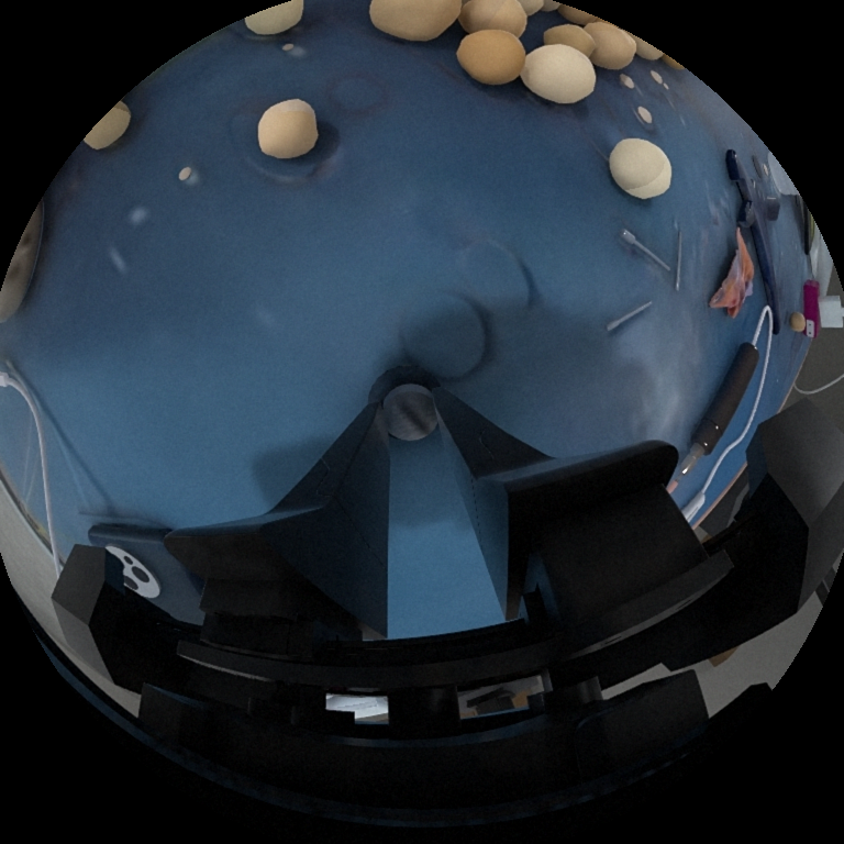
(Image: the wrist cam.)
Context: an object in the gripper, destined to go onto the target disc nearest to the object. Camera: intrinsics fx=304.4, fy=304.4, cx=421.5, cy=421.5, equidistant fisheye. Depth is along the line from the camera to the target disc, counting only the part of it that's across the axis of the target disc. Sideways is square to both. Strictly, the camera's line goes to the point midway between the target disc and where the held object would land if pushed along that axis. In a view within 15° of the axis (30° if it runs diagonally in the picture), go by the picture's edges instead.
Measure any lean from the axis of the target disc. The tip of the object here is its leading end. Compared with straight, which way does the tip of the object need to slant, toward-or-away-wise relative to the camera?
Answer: Away from the camera
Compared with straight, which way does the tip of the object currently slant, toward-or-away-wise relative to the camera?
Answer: Toward the camera
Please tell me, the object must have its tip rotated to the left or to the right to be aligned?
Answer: To the left.
